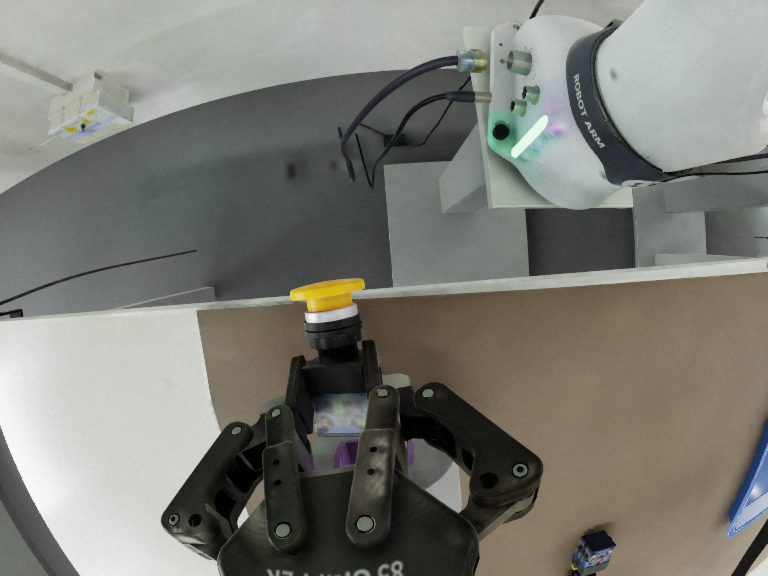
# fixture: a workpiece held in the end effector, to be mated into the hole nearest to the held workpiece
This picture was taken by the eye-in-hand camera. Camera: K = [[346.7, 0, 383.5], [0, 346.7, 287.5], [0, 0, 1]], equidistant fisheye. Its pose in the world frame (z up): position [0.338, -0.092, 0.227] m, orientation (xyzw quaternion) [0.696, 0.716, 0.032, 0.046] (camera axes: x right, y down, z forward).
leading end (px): [352, 424]
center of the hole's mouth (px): [373, 452]
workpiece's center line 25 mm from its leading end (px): [344, 382]
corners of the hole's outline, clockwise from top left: [342, 443], [405, 434], [410, 462], [337, 472]
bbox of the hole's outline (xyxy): [337, 434, 410, 472]
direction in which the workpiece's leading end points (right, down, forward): [0.15, 0.99, 0.08]
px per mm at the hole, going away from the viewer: 0.9
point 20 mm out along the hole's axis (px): [367, 422]
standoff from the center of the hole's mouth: 20.8 mm
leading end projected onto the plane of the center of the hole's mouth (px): [359, 455]
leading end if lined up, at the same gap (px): [366, 421]
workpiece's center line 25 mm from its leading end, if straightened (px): [343, 383]
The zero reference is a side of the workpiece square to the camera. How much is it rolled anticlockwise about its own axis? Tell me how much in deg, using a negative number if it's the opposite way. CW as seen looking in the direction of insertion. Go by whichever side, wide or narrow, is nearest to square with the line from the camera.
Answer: -22
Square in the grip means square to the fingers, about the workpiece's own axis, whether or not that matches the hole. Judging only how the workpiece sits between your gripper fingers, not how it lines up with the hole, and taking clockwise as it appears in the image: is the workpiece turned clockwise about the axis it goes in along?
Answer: Yes
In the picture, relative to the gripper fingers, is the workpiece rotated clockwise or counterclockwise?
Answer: It's rotated clockwise.
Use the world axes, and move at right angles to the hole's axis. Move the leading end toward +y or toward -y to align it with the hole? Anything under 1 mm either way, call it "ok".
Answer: +y
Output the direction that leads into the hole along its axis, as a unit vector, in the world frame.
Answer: [0.98, 0.19, 0.00]
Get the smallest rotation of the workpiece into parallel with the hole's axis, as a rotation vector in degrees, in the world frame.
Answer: [0, 2, 1]
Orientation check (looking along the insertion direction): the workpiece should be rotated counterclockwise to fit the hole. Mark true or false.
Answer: True
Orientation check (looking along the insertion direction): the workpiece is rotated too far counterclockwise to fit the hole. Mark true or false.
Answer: False
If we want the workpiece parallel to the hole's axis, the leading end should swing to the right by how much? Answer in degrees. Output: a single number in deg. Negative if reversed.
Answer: +1
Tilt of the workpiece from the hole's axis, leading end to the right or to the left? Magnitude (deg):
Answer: 1 degree left
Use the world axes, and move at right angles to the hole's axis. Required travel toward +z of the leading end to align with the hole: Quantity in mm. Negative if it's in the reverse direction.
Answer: -1.4
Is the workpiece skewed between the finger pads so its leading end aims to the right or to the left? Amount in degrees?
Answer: 5 degrees left
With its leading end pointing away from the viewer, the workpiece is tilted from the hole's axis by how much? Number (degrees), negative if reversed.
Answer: -1
